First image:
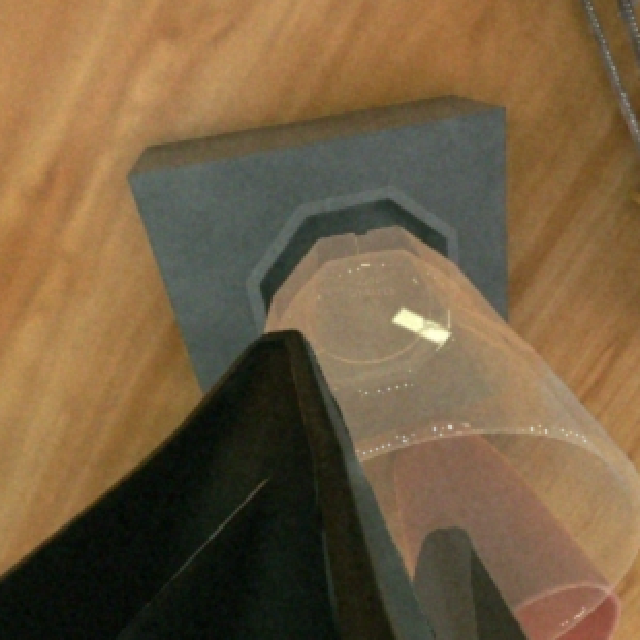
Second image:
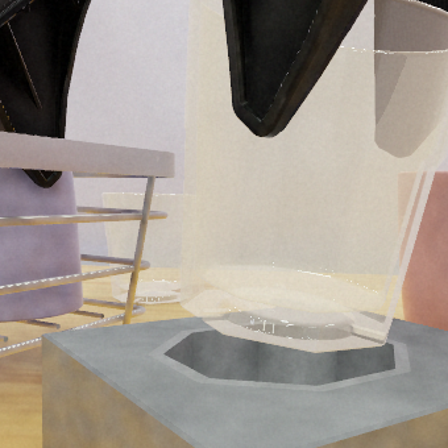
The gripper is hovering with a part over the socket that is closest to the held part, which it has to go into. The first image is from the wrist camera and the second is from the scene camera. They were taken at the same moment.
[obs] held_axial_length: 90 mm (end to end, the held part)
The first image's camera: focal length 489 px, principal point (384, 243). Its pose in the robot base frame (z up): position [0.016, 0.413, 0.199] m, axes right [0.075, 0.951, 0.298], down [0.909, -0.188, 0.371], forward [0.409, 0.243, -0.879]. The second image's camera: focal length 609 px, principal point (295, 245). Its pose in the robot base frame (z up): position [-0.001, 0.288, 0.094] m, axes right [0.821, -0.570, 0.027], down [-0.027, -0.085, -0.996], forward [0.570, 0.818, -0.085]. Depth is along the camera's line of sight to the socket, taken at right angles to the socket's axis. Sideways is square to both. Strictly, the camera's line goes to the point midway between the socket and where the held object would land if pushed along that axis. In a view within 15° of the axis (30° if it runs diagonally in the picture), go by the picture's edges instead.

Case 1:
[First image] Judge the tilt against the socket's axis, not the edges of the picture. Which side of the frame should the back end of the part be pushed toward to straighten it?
Right

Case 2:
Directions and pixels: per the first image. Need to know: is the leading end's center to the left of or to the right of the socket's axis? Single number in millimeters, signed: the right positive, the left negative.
-0.5

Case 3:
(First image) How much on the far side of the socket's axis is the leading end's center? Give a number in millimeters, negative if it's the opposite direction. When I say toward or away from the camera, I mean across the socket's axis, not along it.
+0.4
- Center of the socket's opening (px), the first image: (362, 294)
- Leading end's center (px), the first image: (369, 310)
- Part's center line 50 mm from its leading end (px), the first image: (398, 420)
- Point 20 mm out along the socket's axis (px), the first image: (378, 322)
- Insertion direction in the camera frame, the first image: [-0.30, -0.37, 0.88]
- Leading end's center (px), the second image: (286, 315)
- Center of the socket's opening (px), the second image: (283, 349)
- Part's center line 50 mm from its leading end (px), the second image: (312, 158)
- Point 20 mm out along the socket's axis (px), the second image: (285, 286)
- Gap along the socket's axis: 10.8 mm
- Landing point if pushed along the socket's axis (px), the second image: (285, 349)
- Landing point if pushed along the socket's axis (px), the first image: (361, 296)
